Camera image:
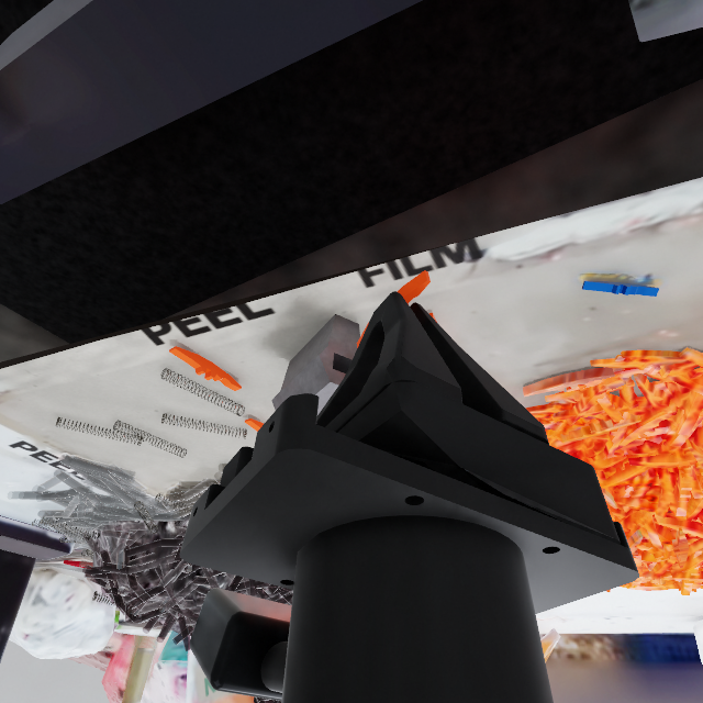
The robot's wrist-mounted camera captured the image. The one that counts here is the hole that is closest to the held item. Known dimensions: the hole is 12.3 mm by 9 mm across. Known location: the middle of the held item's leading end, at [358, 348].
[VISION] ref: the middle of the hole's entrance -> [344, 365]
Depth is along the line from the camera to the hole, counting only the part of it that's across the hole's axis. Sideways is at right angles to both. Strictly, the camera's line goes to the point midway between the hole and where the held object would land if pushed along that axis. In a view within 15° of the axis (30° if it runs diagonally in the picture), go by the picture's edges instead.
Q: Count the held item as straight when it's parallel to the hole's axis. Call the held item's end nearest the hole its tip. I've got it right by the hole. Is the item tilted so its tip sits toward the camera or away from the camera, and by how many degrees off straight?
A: Tip toward the camera, 5°
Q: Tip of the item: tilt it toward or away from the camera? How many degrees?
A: Away, 5°
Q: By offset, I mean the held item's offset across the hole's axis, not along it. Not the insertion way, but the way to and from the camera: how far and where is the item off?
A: 4.4 mm too close to the camera
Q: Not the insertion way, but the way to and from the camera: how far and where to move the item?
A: 4.4 mm farther from the camera
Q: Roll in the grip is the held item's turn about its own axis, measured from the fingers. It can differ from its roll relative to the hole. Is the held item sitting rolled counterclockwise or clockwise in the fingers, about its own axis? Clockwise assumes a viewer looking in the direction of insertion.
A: counterclockwise
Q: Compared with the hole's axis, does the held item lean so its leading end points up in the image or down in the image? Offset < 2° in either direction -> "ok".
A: down
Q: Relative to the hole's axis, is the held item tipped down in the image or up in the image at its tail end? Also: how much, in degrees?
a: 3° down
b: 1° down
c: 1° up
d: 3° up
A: d
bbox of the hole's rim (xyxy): [332, 352, 356, 377]
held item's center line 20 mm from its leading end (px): [385, 321]
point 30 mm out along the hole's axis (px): [381, 332]
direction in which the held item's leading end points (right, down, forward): [-0.54, 0.55, 0.64]
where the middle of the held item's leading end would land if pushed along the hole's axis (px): [337, 367]
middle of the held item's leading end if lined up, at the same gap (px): [365, 346]
